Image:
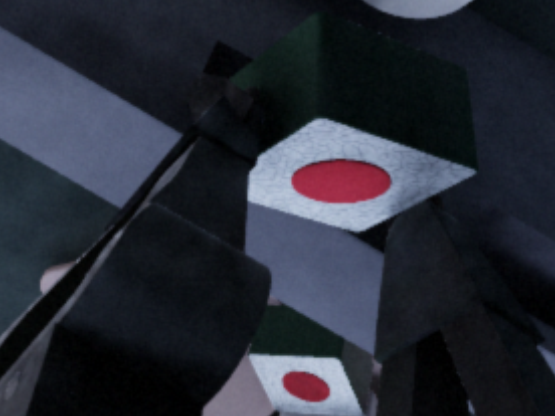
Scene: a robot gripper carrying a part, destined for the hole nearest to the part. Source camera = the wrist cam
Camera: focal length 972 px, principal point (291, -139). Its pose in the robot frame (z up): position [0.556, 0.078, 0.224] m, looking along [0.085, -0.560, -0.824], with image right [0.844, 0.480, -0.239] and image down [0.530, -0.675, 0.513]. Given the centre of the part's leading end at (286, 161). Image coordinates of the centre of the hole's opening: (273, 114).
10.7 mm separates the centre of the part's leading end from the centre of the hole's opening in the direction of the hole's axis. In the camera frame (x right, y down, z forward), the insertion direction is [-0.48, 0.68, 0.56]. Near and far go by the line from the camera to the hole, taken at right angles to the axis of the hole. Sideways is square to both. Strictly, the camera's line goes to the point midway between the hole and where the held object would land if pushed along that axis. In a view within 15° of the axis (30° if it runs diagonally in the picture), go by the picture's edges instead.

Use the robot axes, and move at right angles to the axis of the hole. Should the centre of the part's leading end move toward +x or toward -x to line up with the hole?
-x
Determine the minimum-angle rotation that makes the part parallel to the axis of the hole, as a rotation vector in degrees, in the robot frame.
[-6, 0, 8]
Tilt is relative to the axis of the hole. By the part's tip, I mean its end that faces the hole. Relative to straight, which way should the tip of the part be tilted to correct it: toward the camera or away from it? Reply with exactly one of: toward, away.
toward
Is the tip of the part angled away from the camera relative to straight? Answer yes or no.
yes
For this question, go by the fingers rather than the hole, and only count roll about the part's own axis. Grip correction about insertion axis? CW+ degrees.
+16°
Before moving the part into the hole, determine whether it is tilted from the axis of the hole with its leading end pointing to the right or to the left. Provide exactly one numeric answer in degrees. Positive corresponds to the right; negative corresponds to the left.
-9
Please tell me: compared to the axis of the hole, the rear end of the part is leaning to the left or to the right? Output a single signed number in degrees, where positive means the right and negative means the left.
9
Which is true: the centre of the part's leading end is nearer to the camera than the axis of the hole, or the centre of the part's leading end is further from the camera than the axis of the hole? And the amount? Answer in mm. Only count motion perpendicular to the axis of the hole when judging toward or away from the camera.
17.0 mm nearer
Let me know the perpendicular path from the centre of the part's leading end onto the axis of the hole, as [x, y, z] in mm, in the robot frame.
[-2.8, 0.0, -18.9]
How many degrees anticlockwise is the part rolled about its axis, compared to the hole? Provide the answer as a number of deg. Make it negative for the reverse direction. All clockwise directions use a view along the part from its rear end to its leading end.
19
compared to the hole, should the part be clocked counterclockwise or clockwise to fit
clockwise
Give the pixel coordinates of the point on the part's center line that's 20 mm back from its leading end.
(345, 125)
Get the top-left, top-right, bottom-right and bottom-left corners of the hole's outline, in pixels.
(218, 38), (352, 119), (332, 197), (185, 109)
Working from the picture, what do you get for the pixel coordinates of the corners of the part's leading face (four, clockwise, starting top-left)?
(213, 89), (356, 137), (358, 234), (205, 189)
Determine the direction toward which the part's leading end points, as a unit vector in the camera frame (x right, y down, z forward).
[-0.56, 0.54, 0.62]
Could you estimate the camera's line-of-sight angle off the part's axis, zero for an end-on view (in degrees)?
41
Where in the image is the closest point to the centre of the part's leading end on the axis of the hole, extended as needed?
(296, 88)
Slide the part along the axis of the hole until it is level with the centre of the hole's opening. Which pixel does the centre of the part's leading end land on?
(261, 187)
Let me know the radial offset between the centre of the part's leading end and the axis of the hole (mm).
19.1
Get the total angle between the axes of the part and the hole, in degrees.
10
